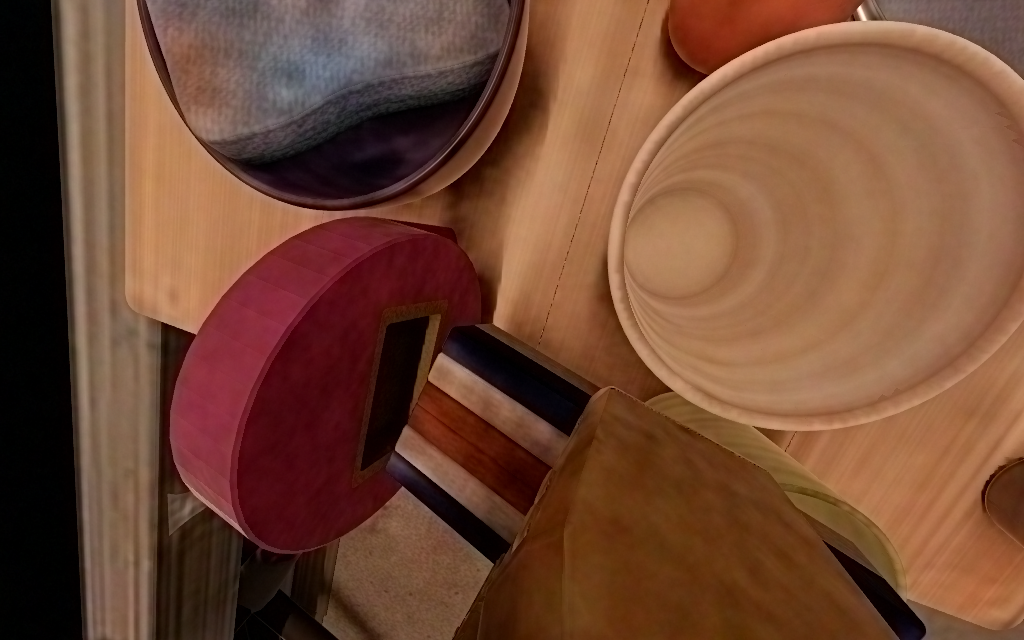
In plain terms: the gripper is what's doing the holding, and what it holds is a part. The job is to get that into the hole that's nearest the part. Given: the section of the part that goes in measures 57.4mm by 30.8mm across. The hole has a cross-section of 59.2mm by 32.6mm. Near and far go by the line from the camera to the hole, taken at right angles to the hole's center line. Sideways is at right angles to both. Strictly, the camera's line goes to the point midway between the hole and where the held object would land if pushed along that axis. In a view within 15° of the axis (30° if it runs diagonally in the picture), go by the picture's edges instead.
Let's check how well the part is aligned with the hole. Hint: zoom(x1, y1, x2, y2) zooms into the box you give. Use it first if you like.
zoom(280, 220, 590, 530)
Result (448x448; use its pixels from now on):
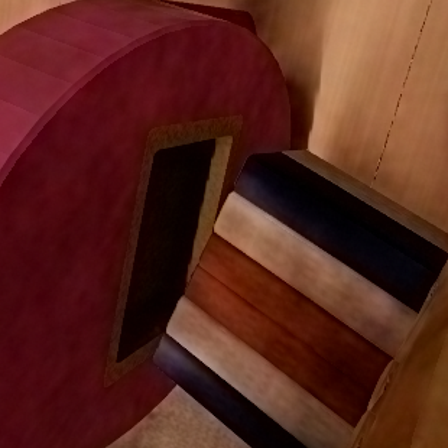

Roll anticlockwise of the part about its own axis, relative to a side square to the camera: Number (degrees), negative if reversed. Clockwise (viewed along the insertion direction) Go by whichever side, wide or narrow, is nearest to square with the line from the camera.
+29

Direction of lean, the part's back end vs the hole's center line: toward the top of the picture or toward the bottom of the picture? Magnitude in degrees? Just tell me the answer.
Down, 9°

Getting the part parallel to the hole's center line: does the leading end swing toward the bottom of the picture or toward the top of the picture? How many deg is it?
Down, 9°

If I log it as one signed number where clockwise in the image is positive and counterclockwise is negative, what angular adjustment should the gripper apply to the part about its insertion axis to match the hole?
-6°

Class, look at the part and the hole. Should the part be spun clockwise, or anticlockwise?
anticlockwise

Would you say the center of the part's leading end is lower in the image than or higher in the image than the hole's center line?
Higher

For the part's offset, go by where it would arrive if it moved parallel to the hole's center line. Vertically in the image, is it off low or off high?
High

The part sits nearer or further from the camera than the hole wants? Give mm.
Nearer, 6.2 mm.

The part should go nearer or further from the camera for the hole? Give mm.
Further, 6.2 mm.
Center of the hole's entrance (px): x=177, y=243
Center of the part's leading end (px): x=231, y=248
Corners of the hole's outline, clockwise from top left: x=154, y=150, x=233, y=134, x=194, y=310, x=114, y=365
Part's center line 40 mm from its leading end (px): x=363, y=343
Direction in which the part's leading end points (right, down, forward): [-0.82, -0.48, 0.31]
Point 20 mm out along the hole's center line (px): x=238, y=273
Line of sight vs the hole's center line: 60°
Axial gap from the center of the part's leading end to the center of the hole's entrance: 17.8 mm
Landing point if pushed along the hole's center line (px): x=175, y=221
